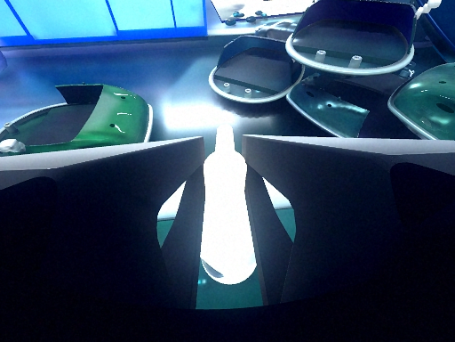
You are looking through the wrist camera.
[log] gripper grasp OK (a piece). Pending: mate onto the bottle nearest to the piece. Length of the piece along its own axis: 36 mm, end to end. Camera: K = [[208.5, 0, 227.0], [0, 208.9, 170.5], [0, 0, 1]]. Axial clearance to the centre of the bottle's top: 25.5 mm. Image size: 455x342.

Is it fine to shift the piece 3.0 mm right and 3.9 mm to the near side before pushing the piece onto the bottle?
No. That move goes the wrong way. Shift the piece 3.0 mm right and 3.9 mm to the far side. Then slide it straight on.
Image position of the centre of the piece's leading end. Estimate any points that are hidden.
[225, 192]
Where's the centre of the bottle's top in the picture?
[231, 212]
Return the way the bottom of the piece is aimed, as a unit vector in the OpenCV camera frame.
[0.02, 0.64, 0.76]
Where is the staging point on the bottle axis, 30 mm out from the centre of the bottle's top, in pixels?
[232, 179]
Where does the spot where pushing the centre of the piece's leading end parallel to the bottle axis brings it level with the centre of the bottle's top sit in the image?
[226, 219]
